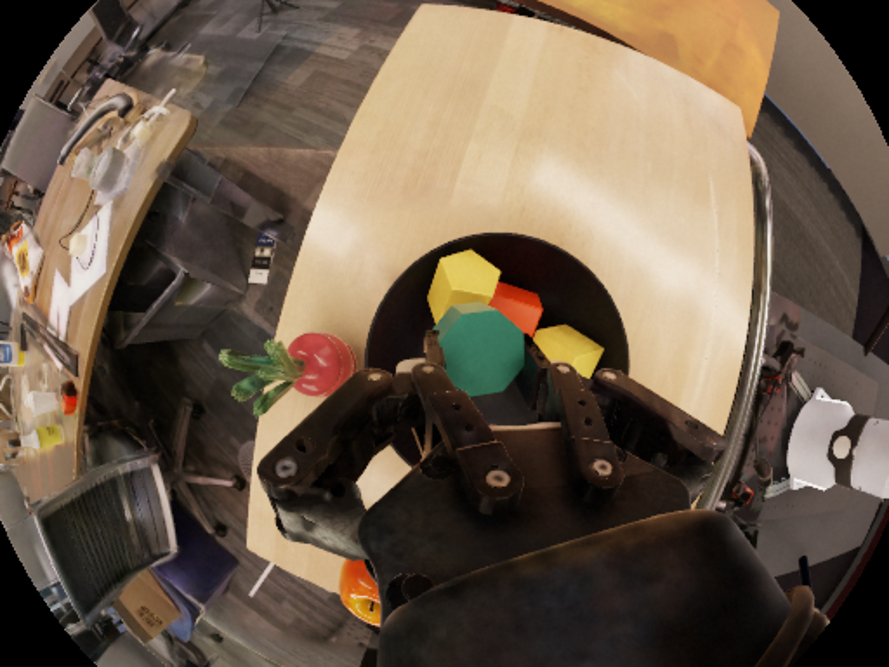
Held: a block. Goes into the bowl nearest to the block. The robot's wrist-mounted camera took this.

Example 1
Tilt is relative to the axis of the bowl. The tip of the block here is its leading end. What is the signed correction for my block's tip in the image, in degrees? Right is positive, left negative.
11°

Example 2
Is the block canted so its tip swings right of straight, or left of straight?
Left

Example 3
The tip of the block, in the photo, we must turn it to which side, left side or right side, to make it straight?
right

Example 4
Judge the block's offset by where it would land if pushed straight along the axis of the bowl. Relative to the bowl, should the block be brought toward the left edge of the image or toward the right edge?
It should be brought toward the right edge.

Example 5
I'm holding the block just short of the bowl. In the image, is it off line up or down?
up

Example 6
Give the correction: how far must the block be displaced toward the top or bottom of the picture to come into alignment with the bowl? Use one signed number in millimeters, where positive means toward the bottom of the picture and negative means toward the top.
+18.7 mm

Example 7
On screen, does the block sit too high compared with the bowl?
Yes

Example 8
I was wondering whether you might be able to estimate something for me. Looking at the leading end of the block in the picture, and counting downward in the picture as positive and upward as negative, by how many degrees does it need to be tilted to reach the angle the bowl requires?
+12°
